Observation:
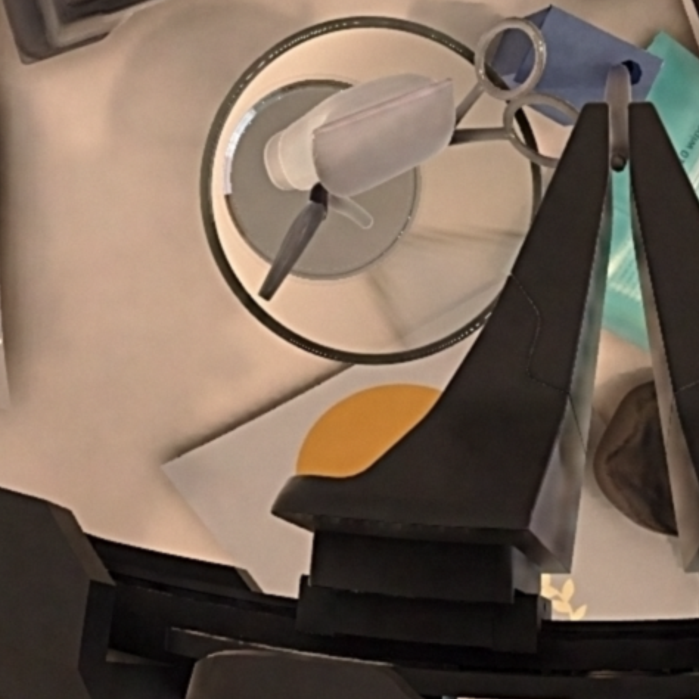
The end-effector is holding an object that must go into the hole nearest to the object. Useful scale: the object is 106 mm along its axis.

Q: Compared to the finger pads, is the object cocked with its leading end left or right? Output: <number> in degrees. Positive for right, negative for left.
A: 0

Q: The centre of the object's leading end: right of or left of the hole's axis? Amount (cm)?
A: Left, 0.3 cm

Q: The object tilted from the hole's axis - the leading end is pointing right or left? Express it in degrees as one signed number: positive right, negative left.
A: +4

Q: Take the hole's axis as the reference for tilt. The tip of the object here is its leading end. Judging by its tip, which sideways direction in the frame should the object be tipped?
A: Left

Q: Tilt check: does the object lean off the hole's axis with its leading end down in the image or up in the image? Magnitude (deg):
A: Up, 4 degrees

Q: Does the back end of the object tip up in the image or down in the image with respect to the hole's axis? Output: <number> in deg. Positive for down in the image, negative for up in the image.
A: +4

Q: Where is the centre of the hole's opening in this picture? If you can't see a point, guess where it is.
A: [629, 73]

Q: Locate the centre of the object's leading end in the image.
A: [619, 73]

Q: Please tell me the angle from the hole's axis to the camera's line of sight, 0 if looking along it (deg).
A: 6 degrees

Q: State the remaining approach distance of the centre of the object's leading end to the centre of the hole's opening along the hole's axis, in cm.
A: Hard to tell when looking along the axis: roughly 0 to 1.5 cm. A side view would settle it.

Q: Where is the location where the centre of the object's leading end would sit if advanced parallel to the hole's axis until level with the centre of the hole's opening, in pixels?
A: [618, 72]

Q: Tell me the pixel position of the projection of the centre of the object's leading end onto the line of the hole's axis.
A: [630, 73]
